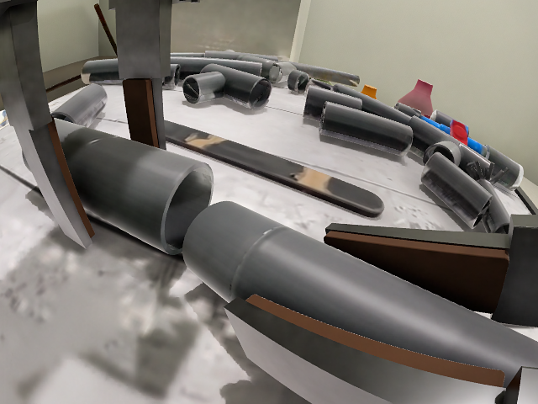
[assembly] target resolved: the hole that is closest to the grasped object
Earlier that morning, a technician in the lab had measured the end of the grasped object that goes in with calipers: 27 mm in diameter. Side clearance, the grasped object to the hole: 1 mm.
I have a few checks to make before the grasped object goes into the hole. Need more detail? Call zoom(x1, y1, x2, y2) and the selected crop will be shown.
zoom(130, 94, 440, 404)
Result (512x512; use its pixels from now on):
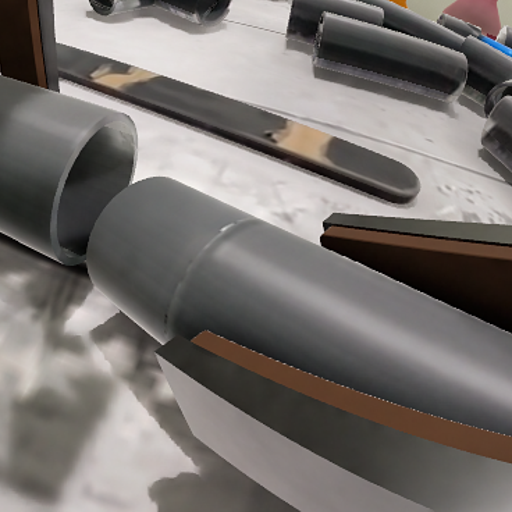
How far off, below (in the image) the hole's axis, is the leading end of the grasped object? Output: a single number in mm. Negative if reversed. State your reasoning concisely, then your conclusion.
Leading end at (145,241), hole at (97,190)
Gap along the axis ≈ 13.4 mm
Pushed straight in, it lands at (88,216)
Its miss has a component of 27.6 px down in the image
Scale that way ≈ 4.88 px/mm
Offset = 27.6 / 4.88 = 5.7 mm
Final answer: +5.7
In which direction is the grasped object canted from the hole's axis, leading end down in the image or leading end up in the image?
Up
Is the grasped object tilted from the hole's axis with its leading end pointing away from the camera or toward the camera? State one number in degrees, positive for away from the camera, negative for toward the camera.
+28
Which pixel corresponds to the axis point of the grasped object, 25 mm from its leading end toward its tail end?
(240,305)
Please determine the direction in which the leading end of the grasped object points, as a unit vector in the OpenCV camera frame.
[-0.73, -0.32, 0.61]
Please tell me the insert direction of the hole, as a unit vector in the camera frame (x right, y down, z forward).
[-0.93, -0.34, 0.15]
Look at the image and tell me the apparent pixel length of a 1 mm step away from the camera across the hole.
2.0
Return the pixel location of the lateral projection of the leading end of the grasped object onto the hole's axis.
(155,214)
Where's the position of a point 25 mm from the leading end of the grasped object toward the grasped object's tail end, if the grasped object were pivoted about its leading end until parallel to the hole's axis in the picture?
(266,288)
